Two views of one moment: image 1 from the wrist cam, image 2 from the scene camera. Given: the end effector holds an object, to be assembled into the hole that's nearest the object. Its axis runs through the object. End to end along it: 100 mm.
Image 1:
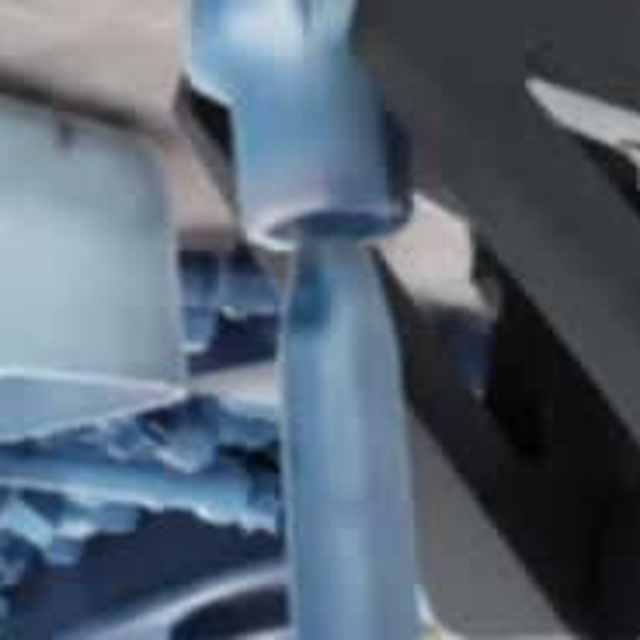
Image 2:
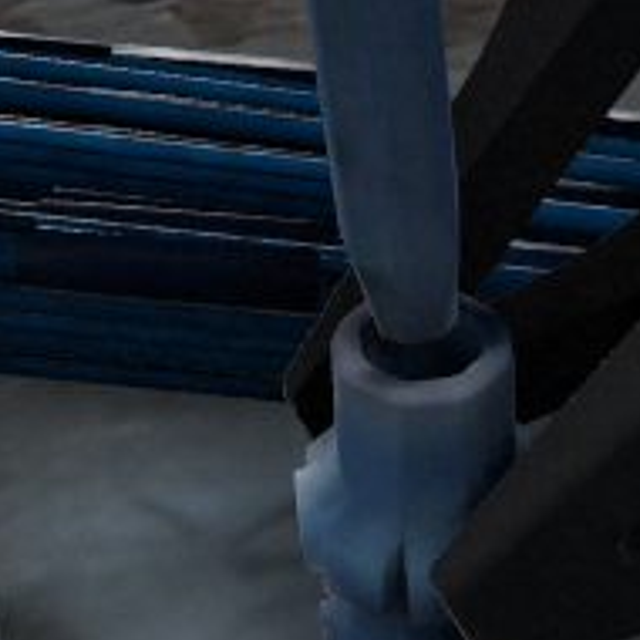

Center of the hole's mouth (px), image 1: (328, 227)
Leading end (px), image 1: (330, 250)
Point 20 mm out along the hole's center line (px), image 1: (350, 454)
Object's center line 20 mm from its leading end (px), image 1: (346, 477)
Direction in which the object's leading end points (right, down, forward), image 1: [-0.07, -0.97, 0.21]
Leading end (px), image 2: (416, 318)
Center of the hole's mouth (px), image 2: (422, 340)
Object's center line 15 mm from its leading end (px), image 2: (398, 160)
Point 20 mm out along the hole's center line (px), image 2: (416, 128)
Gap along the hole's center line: 2.2 mm
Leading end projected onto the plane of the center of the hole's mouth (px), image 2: (416, 339)
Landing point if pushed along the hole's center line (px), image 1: (328, 226)
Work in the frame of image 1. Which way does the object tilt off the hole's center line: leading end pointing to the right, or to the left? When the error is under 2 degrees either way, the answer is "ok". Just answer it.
ok
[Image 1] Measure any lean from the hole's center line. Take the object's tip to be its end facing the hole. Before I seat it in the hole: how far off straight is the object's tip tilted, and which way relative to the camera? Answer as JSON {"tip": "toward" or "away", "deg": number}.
{"tip": "away", "deg": 4}
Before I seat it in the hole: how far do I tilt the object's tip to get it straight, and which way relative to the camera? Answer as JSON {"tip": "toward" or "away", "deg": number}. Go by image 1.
{"tip": "toward", "deg": 4}
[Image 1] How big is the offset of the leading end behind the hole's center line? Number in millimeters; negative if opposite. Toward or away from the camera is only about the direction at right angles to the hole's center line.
-0.5
